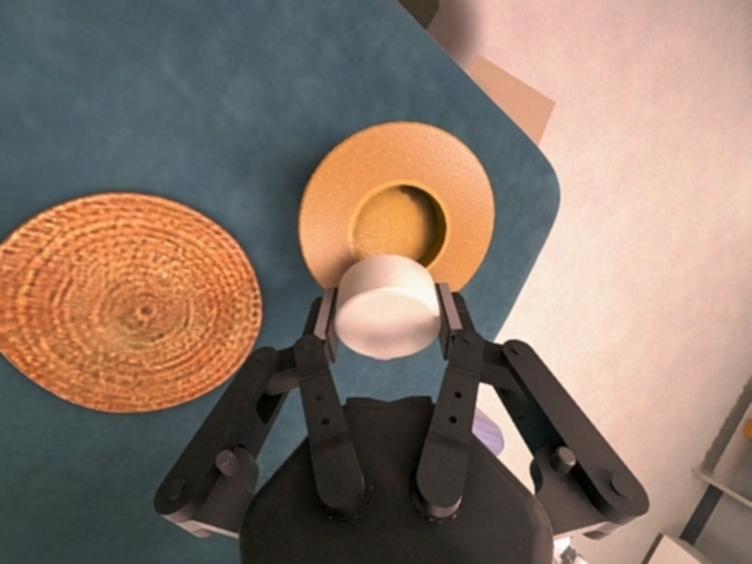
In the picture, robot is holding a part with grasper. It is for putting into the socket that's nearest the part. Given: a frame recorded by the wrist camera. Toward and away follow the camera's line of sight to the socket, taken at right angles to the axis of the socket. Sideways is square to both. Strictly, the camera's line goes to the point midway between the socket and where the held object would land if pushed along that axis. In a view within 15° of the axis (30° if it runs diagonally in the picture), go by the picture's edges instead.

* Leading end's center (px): [386, 292]
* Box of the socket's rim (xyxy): [352, 185, 446, 278]
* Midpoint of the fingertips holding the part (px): [386, 300]
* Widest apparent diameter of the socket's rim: 97 px
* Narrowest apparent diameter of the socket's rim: 90 px
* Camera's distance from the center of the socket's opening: 16.7 cm
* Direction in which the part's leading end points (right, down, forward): [0.01, -0.67, 0.75]
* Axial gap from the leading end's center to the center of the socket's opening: 14.6 mm
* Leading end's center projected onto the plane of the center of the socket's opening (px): [382, 281]
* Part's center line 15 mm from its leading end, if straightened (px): [391, 305]
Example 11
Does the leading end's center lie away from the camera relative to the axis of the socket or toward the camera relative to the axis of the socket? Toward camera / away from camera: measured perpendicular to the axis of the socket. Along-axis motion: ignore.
Away
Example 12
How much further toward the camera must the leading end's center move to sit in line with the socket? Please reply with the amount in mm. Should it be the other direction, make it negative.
+22.0
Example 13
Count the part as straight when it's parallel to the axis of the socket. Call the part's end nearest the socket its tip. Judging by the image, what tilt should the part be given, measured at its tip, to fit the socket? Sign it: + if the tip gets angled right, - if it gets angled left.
-14°
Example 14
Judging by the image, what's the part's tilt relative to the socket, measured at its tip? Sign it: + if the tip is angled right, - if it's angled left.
14°
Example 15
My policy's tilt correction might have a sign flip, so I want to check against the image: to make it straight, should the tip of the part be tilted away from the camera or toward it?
The tip should be tilted away from the camera.
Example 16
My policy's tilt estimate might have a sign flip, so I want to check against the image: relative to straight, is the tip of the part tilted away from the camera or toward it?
The tip is tilted toward the camera.
